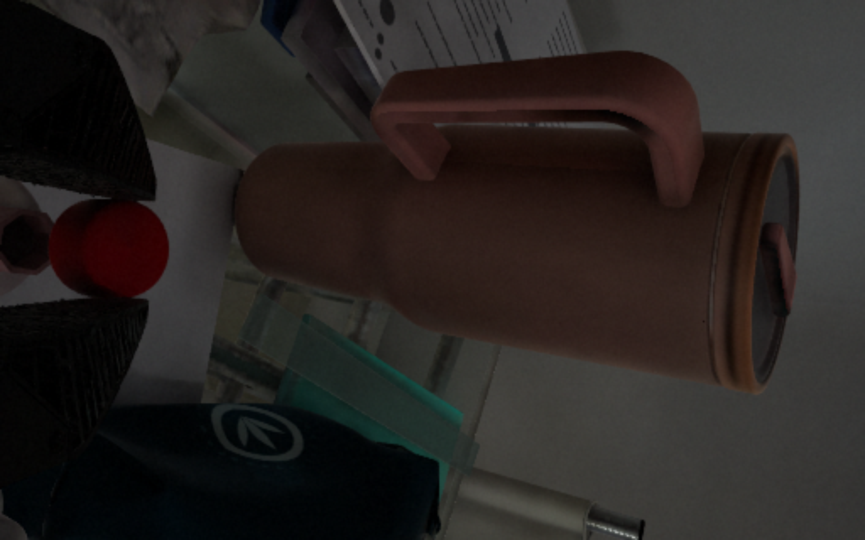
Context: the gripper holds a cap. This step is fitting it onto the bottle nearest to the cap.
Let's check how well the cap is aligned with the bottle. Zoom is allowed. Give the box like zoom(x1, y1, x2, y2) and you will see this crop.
zoom(0, 100, 220, 320)
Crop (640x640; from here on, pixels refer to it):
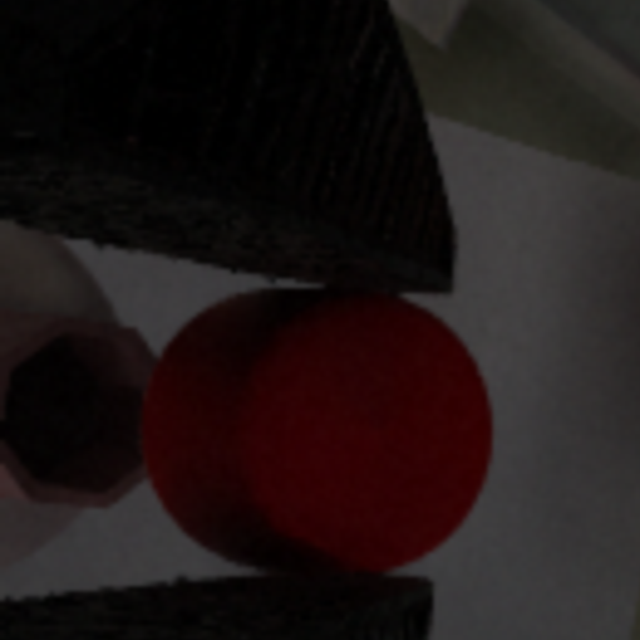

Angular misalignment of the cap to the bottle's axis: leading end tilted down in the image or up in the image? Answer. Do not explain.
Down

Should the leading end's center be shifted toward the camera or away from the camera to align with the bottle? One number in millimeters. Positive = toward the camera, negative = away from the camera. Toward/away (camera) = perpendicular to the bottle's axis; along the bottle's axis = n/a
-2.6

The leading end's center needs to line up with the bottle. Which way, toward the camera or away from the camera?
Away

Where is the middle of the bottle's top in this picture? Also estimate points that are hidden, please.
(84, 413)

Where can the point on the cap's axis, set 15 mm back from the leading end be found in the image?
(376, 432)

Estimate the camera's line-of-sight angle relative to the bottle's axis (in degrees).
29.0 degrees

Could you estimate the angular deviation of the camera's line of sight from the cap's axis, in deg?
31.4 degrees

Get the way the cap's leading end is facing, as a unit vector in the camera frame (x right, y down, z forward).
[-0.82, -0.04, 0.57]

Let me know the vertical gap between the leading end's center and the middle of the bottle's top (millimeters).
33.6 mm

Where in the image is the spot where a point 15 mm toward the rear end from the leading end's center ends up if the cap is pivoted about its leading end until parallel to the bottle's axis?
(379, 445)

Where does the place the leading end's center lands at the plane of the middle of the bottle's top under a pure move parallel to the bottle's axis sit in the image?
(59, 397)
